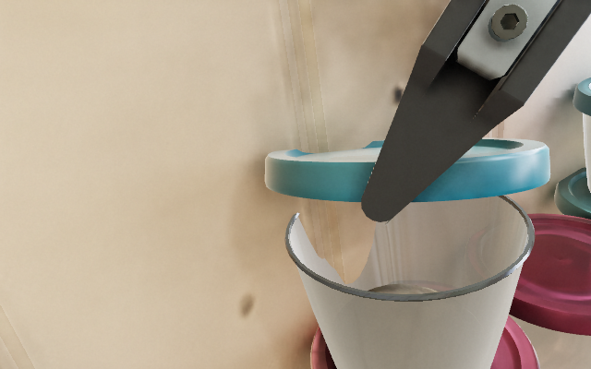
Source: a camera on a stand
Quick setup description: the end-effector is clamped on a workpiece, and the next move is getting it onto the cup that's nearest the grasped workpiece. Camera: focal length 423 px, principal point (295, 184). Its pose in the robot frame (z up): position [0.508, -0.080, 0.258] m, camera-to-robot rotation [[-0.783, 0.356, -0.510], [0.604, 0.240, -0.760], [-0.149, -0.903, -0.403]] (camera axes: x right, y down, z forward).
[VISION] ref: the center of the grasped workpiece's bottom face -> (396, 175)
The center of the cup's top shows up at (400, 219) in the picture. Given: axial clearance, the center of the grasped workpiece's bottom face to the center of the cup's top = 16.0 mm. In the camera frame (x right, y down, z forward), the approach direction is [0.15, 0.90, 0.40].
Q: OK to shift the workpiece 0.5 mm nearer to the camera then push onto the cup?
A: No. That move goes the wrong way. Tilt the workpiece's rear end 16° nearer to the camera, pivoting on its leading end. Move the workpiece 0.5 mm further from the camera. Then guide it straight on.
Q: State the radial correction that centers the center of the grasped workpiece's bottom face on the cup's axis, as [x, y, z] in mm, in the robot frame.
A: [-0.6, -0.1, 0.0]
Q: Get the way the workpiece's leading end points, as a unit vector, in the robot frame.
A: [0.23, 0.15, -0.96]
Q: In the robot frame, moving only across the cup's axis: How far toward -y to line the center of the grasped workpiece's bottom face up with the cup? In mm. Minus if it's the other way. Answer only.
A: 0.1
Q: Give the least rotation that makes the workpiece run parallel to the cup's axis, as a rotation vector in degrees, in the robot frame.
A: [-9, 13, 0]
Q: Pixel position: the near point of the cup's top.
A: (405, 298)
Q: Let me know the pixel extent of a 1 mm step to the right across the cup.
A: 3.2
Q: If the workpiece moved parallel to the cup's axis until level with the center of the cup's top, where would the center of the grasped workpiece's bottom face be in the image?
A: (399, 220)
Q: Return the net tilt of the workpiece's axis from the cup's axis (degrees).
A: 16°
